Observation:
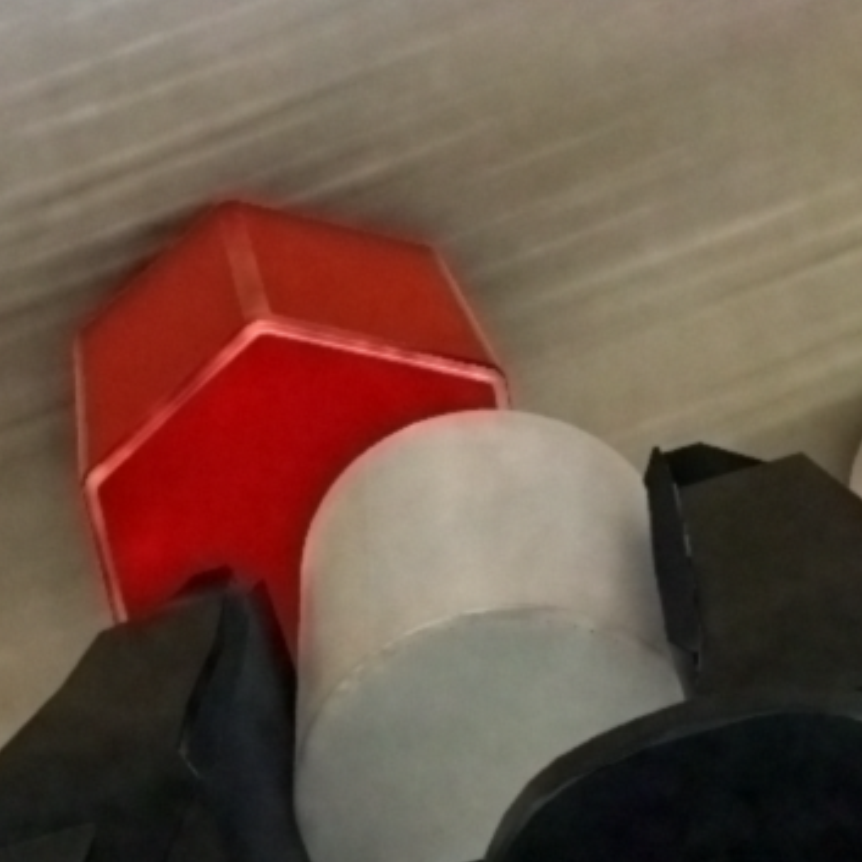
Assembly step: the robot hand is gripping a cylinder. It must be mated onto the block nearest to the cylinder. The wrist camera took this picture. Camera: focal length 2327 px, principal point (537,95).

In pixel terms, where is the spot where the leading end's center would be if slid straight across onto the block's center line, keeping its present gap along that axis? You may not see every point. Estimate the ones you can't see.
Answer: (347,649)

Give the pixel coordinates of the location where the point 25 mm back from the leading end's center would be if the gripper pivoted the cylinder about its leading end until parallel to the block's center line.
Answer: (550,723)

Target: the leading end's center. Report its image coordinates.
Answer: (488,571)

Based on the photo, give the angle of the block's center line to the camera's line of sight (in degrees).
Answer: 24°

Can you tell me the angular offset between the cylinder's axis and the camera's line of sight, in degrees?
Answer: 31°

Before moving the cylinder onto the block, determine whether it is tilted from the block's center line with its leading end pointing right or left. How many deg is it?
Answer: right, 9°

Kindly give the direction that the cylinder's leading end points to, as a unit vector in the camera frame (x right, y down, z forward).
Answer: [-0.07, -0.33, 0.94]

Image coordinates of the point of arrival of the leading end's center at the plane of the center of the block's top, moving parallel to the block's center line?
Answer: (446,469)

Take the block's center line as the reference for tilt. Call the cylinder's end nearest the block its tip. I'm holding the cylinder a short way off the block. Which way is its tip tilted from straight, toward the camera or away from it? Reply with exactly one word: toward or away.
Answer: toward

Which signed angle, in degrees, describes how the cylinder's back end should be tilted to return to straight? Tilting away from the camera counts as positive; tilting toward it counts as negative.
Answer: -5°

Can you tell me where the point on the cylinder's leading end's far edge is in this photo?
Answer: (537,723)

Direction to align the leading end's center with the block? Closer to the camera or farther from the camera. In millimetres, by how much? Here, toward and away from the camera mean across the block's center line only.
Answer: farther, 2 mm

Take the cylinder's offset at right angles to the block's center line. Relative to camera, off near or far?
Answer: Near
